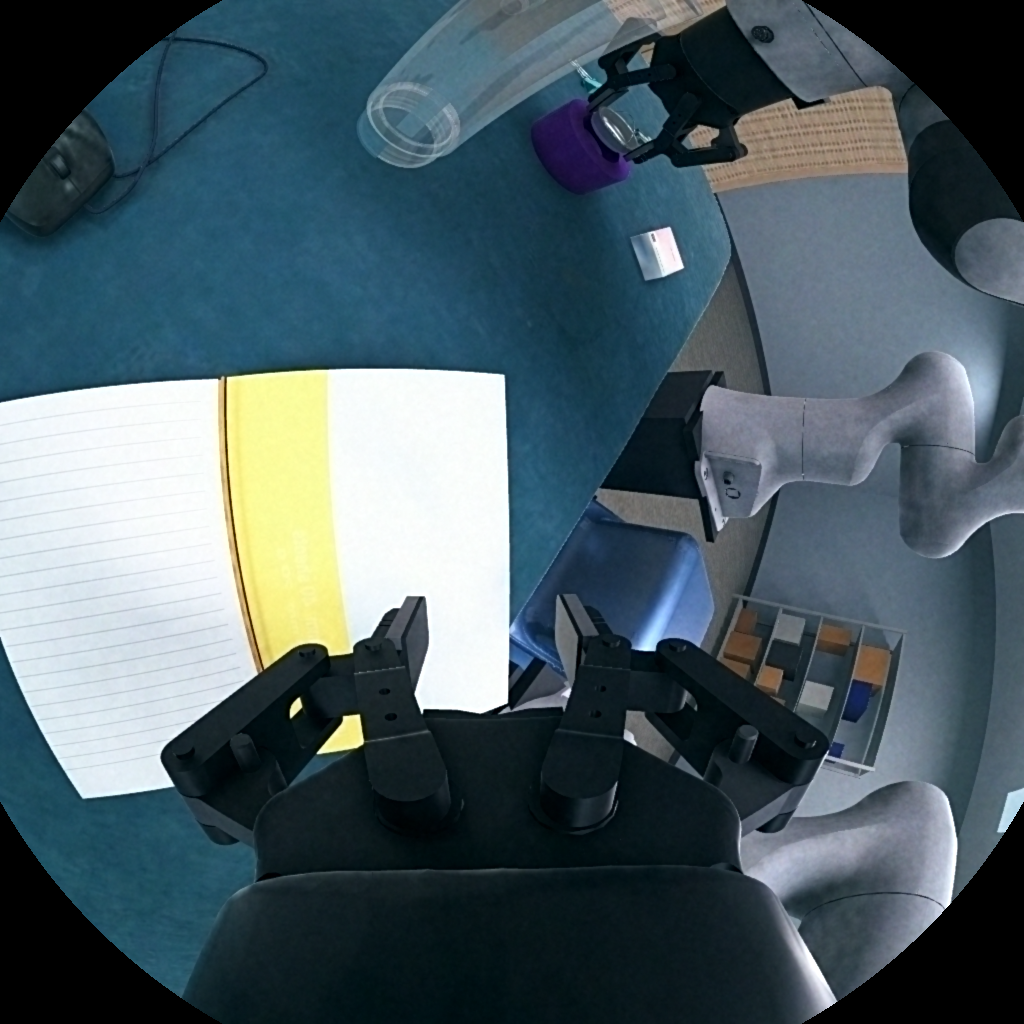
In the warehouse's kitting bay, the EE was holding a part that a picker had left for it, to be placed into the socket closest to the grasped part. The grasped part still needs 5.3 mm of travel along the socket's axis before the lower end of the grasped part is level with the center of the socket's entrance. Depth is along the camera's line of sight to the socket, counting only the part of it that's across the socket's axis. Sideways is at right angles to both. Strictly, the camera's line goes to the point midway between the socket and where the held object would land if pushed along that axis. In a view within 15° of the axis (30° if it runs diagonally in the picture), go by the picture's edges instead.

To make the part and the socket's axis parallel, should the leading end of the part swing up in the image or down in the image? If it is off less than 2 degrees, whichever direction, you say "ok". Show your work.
Leading end at [606, 135]
30 mm back along its center line: [633, 120]
If it were straight, that would be at [635, 123]
The difference has a component of 4.2 px up in the image
At about 1.1 px/mm, that's 4.2 / 1.1 = 3.8 mm
Its back end leans asin(3.8 / 30) = 7° that way, so its leading end points down in the image
=> Up
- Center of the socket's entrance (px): [602, 138]
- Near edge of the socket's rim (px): [591, 143]
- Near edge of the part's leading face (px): [598, 138]
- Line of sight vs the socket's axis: 67 degrees
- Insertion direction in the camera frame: [-0.68, -0.12, 0.72]
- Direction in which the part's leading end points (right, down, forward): [-0.62, -0.04, 0.79]
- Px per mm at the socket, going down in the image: 1.1
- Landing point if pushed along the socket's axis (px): [601, 137]
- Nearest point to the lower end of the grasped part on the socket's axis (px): [607, 136]
